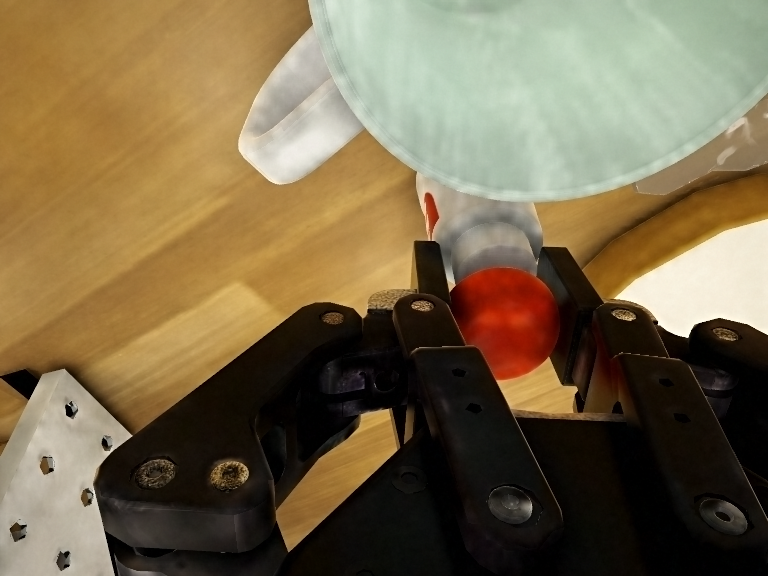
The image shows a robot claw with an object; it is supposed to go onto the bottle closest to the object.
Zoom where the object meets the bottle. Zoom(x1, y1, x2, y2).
zoom(400, 230, 590, 420)
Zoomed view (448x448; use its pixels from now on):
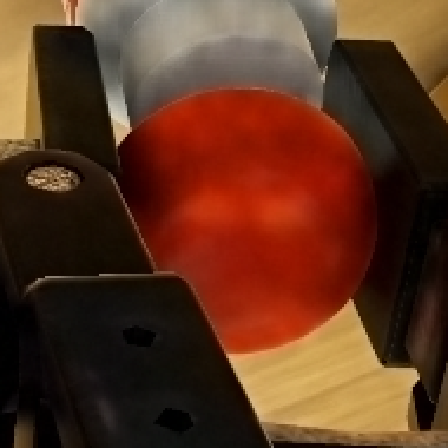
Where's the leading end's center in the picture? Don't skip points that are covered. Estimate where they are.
(229, 209)
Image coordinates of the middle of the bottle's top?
(227, 112)
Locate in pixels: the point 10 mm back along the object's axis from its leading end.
(245, 258)
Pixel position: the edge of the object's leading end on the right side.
(366, 172)
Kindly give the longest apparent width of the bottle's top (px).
201 px
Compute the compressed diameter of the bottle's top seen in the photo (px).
143 px
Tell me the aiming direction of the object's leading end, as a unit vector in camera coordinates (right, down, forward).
[0.01, -0.45, 0.89]
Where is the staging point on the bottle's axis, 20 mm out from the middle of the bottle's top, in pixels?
(264, 241)
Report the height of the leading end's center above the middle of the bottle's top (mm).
11.8 mm
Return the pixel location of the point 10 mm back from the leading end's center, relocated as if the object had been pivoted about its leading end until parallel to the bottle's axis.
(247, 278)
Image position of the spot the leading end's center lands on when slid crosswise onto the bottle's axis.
(248, 185)
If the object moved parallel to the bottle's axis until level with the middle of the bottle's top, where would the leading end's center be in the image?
(210, 136)
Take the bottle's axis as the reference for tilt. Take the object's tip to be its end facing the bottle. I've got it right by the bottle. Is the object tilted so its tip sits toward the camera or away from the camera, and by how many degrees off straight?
Tip away from the camera, 15°
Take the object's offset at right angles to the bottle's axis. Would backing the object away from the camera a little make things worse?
Yes
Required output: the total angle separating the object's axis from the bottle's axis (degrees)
15°
